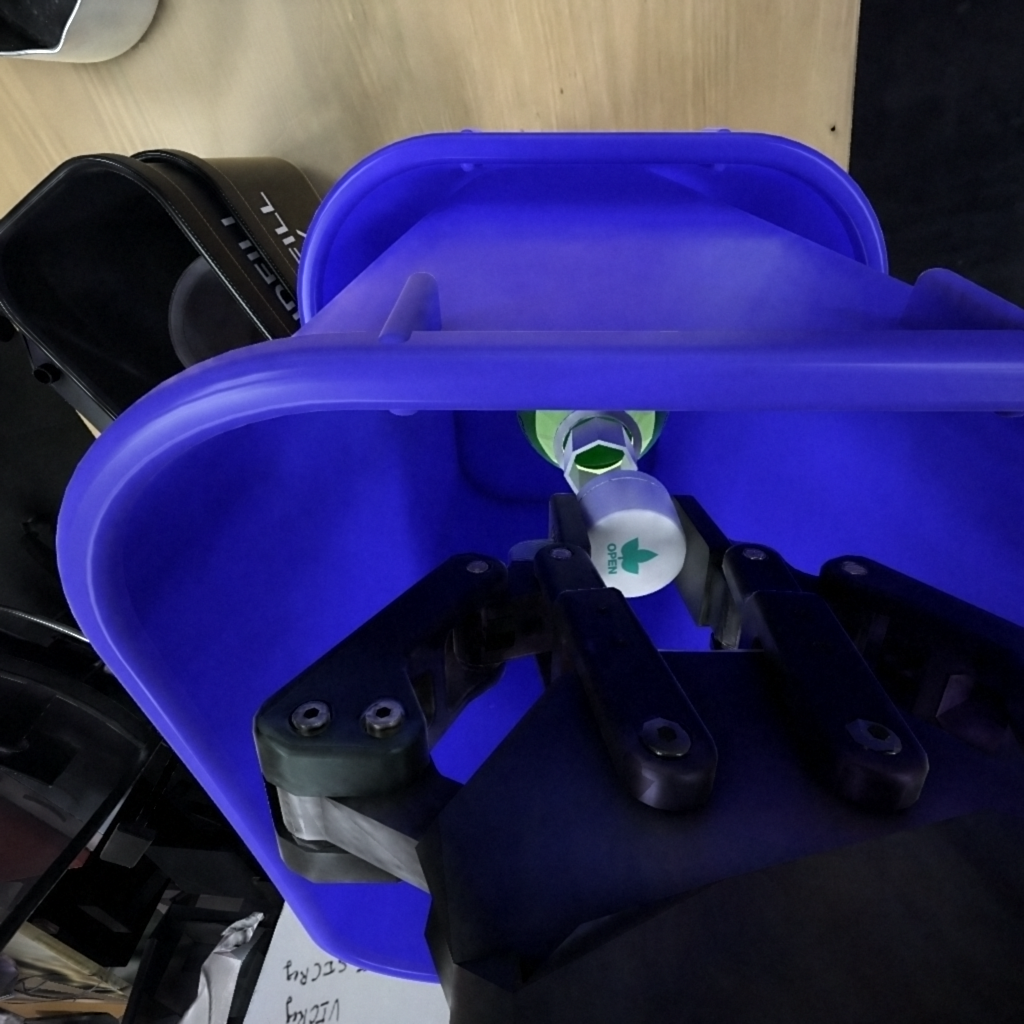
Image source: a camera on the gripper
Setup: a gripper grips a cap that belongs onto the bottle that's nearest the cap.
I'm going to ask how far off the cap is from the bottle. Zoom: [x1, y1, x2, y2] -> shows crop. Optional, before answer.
[480, 410, 710, 640]
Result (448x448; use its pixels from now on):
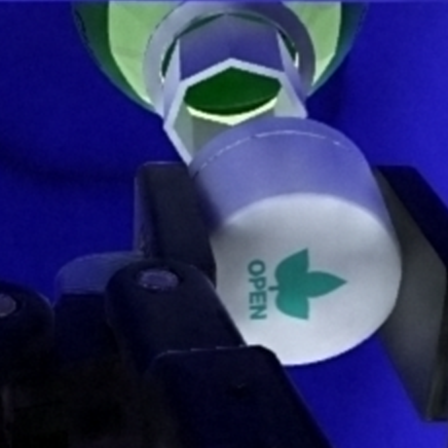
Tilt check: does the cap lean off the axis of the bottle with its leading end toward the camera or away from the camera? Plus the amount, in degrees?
Away, 0.4 degrees
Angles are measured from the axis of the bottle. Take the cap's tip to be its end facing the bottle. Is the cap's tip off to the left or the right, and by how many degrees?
The left, 3.3°
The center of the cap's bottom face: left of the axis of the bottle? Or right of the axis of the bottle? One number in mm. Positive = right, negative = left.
+5
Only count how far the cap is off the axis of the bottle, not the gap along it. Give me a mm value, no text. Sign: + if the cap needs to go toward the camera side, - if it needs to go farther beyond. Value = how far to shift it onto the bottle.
-3
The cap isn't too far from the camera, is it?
No, it isn't.
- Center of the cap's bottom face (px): (273, 201)
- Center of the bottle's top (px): (234, 121)
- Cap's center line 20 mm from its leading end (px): (294, 283)
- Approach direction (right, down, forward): [0.07, -0.57, 0.82]
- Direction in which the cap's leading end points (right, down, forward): [0.02, -0.56, 0.83]
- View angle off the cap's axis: 35.2 degrees
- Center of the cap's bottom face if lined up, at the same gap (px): (245, 218)
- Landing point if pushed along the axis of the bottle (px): (259, 105)
